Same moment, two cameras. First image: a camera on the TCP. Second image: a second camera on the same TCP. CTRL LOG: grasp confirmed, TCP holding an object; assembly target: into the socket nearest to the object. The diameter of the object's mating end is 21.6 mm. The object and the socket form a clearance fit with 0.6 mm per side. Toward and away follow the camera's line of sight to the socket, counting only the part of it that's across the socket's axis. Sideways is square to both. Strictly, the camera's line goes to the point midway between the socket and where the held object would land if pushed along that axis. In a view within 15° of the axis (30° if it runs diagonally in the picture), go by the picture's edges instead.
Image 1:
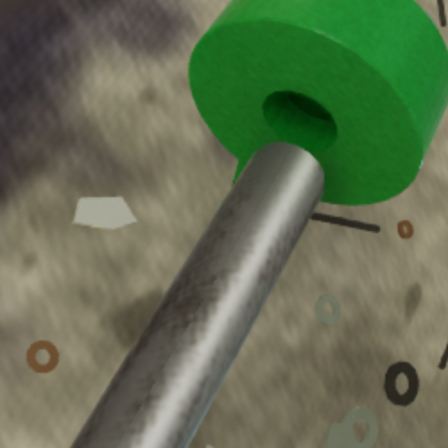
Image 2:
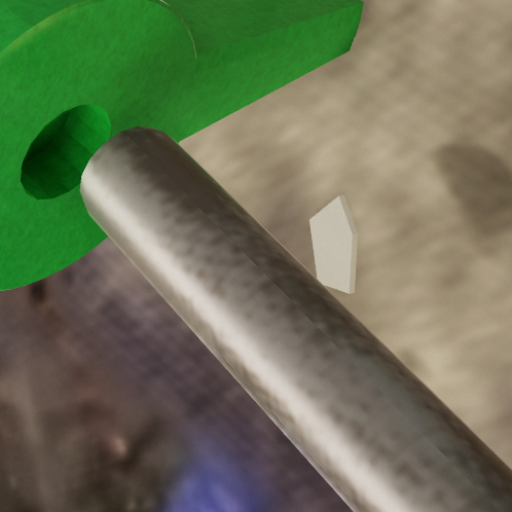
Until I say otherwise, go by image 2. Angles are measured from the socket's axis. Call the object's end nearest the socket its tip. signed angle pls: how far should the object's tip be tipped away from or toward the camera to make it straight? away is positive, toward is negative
-4°

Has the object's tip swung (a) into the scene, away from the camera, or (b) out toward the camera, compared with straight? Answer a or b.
a

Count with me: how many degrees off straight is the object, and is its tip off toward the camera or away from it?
4 degrees, away from the camera.

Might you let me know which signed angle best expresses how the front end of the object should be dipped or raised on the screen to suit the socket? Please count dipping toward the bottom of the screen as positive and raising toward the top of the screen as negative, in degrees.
+4°

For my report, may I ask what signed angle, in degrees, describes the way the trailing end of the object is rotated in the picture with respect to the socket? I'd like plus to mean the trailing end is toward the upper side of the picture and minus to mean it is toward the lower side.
-4°

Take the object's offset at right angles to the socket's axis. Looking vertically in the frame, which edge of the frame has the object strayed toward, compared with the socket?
The top edge
